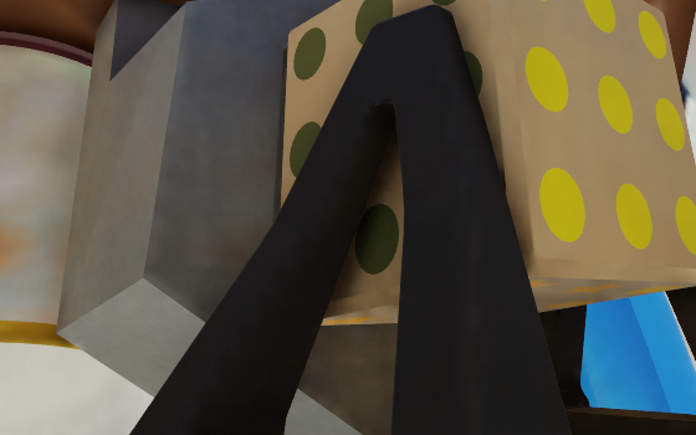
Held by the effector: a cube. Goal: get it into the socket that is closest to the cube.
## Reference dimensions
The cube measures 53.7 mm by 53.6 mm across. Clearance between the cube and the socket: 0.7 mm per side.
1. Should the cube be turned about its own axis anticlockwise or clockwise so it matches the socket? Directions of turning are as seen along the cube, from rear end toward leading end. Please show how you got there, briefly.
Across its leading end, its midline runs from [391, 63] to [397, 321]
Matched to the socket, that would run from [398, 66] to [389, 321]
So it's rolled about 4° anticlockwise
So: clockwise

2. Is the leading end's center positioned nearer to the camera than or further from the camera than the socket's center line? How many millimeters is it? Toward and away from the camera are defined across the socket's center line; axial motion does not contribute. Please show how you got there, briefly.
Leading end at [394, 182], socket at [383, 172]
Gap along the axis ≈ 19.4 mm
Pushed straight in, it lands at [339, 213]
Its miss has a component of 58.4 px nearer to the camera
Scale that way ≈ 3.5 px/mm
Offset = 58.4 / 3.5 = 16.7 mm
So: nearer, 16.7 mm

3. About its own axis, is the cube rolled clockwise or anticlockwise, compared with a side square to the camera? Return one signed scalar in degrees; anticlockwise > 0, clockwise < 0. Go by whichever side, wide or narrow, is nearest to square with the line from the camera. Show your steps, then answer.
Across its leading end, its midline runs from [391, 63] to [397, 321]
Square to the camera, that would run from [355, 60] to [435, 310]
So it's rolled about 22° clockwise
So: -22

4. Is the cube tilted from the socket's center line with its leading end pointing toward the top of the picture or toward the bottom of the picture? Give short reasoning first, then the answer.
Leading end at [394, 182]
50 mm back along its center line: [597, 111]
If it were straight, that would be at [582, 78]
The difference has a component of 35.6 px toward the bottom of the picture
At about 6.15 px/mm, that's 35.6 / 6.15 = 5.8 mm
Its rear end leans asin(5.8 / 50) = 7° that way, so its leading end points toward the top of the picture
So: up

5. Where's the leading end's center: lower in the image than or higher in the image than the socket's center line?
lower

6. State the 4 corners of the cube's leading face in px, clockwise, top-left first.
[285, 30], [475, 89], [492, 318], [270, 325]

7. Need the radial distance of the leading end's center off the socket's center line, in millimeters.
17.0 mm
